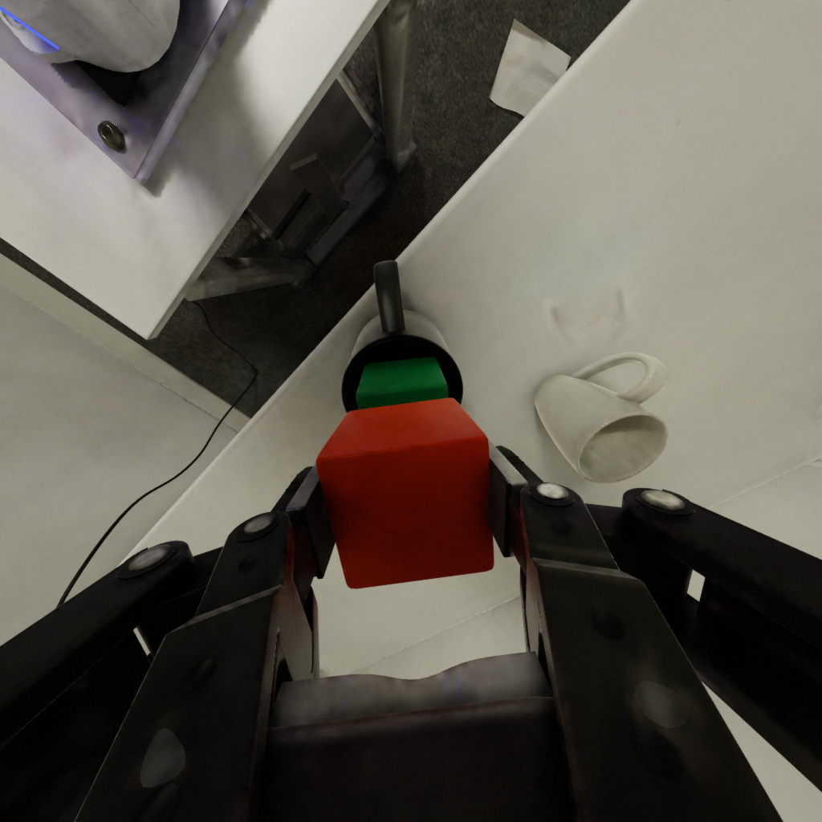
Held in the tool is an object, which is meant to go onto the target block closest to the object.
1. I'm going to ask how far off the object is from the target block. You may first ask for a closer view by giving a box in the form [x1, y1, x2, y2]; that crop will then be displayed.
[250, 270, 560, 580]
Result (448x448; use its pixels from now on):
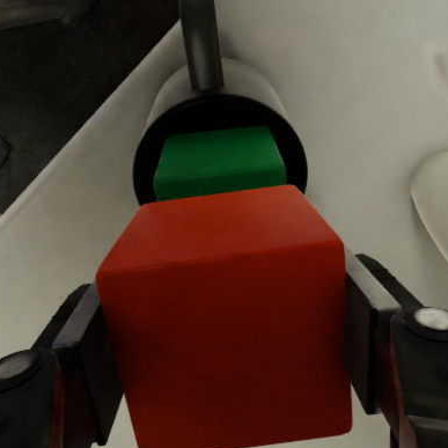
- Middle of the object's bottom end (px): (227, 262)
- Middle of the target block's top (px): (225, 229)
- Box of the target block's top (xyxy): [151, 166, 289, 282]
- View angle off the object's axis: 25°
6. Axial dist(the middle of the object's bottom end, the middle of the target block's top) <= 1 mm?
No
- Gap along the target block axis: 24.6 mm
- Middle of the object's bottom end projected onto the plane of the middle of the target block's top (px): (225, 222)
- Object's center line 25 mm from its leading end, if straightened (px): (231, 318)
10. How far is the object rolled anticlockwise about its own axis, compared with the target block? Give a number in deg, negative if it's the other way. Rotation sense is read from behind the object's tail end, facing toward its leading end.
+1
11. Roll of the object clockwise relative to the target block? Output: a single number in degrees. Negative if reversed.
-1
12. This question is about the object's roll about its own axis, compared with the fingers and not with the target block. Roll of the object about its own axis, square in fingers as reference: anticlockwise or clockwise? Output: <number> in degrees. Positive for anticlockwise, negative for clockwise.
+1
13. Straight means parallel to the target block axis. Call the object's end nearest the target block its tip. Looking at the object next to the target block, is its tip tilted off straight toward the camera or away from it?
Its tip is tilted off away from the camera.
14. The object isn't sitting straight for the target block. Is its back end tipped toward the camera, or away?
Toward
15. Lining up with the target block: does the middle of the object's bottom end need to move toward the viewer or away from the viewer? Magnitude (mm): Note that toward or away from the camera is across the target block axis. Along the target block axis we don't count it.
3.2 mm away
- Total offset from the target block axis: 3.2 mm
